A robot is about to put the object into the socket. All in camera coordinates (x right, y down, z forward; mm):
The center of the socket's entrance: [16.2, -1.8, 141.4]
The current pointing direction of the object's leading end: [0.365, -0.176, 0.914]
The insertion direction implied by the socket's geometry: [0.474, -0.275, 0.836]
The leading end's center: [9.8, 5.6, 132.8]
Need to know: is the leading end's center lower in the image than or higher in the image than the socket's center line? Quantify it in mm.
lower, 4.3 mm

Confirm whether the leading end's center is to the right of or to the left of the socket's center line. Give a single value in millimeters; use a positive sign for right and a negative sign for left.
-0.6

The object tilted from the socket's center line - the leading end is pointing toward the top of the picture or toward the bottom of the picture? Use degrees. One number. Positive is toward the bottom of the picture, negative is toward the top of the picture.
7

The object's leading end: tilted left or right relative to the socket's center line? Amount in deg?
left, 7°
